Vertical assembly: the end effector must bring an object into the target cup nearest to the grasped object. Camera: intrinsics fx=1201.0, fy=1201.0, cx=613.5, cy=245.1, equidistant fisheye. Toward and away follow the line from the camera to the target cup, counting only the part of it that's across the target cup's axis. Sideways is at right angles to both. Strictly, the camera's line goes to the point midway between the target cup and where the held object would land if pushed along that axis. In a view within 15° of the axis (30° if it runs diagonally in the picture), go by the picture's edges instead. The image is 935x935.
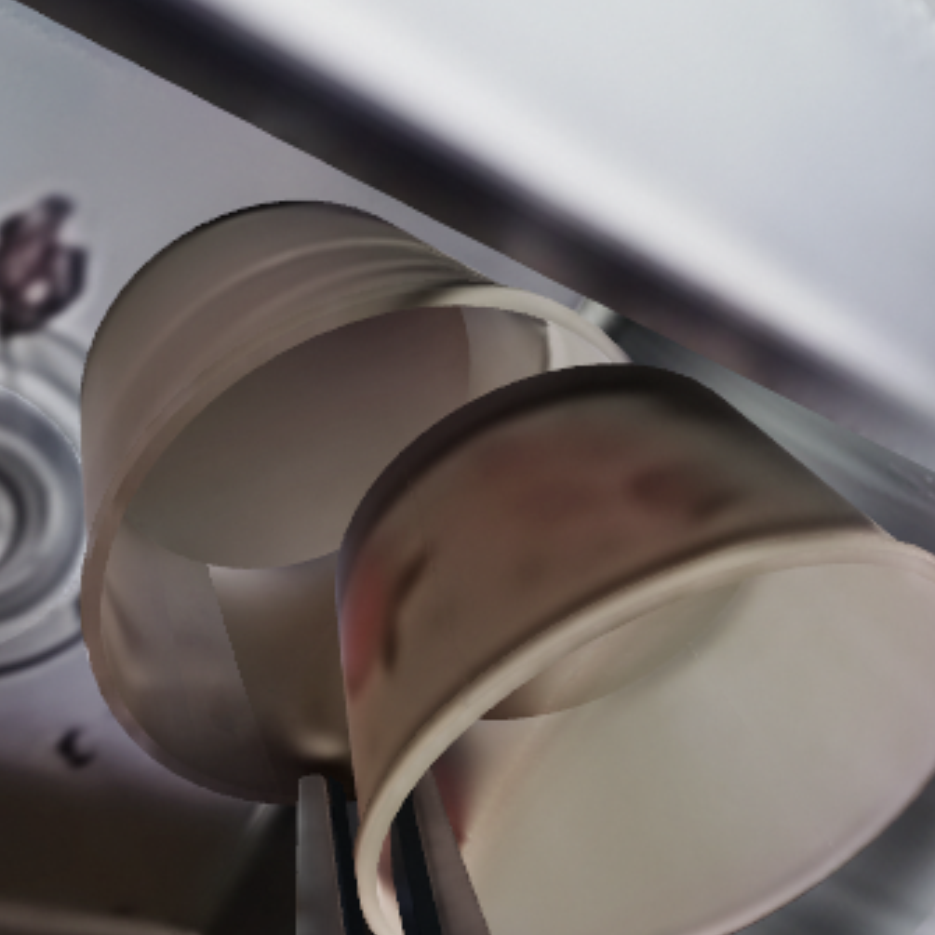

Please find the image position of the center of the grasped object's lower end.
(558,553)

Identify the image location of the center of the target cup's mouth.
(402,581)

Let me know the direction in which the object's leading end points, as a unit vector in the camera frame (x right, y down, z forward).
[-0.38, -0.46, 0.80]

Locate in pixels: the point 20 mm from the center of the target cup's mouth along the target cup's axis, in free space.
(443,642)

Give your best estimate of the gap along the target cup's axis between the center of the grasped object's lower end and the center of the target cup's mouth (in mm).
13 mm

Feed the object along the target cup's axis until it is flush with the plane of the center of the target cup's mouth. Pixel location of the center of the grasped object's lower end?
(529,519)

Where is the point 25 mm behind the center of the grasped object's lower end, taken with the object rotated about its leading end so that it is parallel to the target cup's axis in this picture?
(624,627)

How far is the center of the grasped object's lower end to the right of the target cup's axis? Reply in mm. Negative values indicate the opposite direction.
29

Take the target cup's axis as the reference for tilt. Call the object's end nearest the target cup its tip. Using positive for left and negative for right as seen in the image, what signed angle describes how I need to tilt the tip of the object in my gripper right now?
10°

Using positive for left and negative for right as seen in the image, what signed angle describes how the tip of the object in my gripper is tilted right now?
-10°
